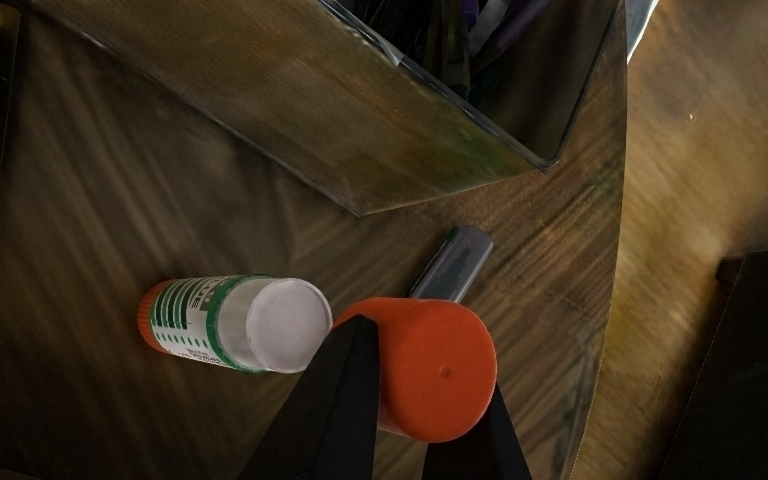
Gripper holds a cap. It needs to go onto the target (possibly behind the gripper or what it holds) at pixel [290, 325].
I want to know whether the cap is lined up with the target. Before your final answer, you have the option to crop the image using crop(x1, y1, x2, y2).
crop(180, 180, 460, 460)
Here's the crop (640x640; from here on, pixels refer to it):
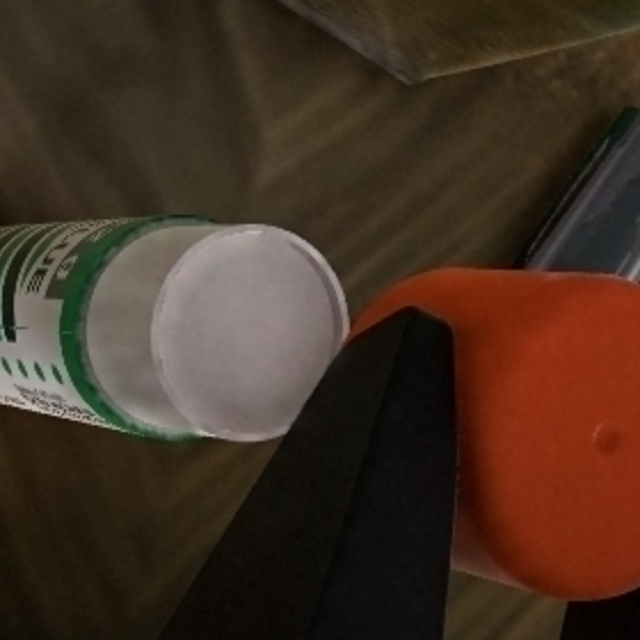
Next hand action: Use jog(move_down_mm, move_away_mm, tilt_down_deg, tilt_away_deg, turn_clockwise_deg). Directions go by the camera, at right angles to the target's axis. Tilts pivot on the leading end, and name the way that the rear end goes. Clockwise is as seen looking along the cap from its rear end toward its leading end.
jog(-5.6, -4.2, -1, 0, 0)
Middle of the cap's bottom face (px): (451, 413)
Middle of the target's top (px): (253, 332)
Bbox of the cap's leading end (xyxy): [322, 268, 569, 560]
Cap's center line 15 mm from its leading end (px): (546, 428)
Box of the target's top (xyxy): [151, 224, 349, 441]
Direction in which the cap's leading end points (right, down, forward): [-0.53, 0.05, 0.85]
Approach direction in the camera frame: [-0.53, 0.06, 0.85]
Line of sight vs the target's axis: 25°
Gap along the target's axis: 34.5 mm
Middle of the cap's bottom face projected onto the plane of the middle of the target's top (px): (282, 389)
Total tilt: 1°
